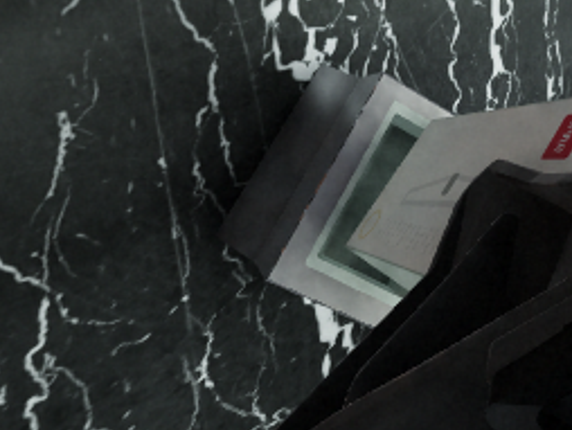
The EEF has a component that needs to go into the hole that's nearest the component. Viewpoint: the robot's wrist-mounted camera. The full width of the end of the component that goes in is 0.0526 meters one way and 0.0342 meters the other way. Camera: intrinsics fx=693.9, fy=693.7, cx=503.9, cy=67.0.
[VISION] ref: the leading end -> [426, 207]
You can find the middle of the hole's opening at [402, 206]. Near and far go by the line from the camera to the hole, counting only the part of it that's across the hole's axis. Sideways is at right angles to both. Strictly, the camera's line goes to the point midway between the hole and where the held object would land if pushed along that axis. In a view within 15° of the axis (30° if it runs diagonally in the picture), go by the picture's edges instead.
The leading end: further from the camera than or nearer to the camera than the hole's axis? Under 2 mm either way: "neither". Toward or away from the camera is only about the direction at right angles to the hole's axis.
further
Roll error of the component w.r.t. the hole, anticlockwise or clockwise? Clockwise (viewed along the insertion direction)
clockwise
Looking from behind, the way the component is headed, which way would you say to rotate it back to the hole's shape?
Counterclockwise.
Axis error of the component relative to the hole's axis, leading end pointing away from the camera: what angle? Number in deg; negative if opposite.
-2
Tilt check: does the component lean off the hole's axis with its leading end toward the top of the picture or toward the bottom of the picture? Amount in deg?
3 degrees down
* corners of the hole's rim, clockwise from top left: [395, 112], [478, 161], [408, 301], [316, 257]
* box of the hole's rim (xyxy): [316, 112, 478, 301]
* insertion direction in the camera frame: [-0.43, 0.08, 0.90]
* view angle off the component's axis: 22 degrees
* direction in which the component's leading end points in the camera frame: [-0.47, 0.12, 0.88]
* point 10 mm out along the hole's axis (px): [410, 209]
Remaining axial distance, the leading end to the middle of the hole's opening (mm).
Unclear at this size: roughly 0 to 13 mm. A closer look would settle it.
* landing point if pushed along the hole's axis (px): [421, 206]
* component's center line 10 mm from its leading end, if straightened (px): [436, 210]
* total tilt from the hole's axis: 3 degrees
